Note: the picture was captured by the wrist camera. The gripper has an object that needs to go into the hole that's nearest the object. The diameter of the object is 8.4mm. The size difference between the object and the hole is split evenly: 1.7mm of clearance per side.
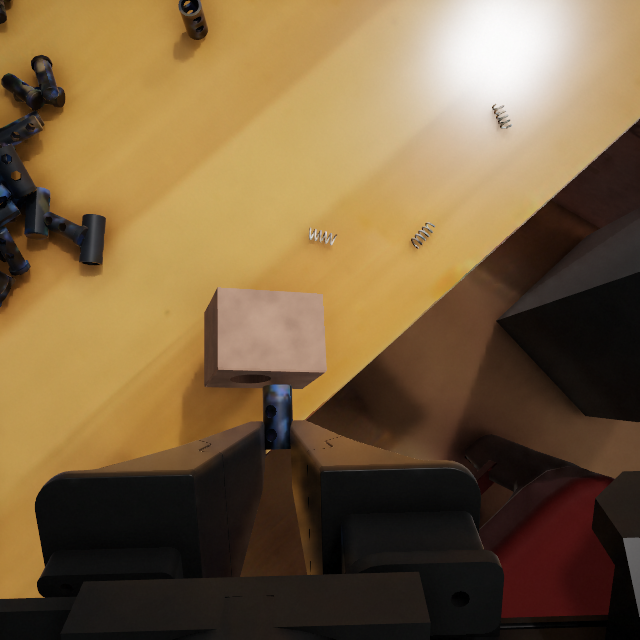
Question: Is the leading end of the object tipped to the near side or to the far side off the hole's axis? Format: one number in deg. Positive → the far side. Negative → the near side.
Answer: -7
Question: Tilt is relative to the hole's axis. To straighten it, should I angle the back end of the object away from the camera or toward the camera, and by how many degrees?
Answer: Toward the camera, 7 degrees
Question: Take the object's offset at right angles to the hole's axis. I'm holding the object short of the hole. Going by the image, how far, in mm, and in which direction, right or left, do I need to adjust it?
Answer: 7.6 mm, left
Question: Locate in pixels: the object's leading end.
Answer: (277, 385)
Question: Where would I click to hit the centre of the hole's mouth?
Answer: (250, 379)
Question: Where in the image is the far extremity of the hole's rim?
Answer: (250, 383)
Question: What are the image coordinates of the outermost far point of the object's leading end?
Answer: (277, 386)
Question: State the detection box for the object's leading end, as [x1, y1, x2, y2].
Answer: [262, 384, 291, 386]
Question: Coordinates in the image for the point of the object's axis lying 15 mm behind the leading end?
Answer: (278, 438)
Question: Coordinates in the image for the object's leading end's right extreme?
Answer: (292, 385)
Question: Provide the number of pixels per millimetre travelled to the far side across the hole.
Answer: 0.8
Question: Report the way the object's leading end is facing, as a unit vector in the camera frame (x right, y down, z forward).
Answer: [-0.03, -0.98, 0.18]
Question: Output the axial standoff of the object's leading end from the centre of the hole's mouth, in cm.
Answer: 0.23 cm
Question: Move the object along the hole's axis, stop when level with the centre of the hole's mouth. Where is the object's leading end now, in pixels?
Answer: (277, 377)
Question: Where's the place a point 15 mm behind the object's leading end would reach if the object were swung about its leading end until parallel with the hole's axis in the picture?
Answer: (278, 438)
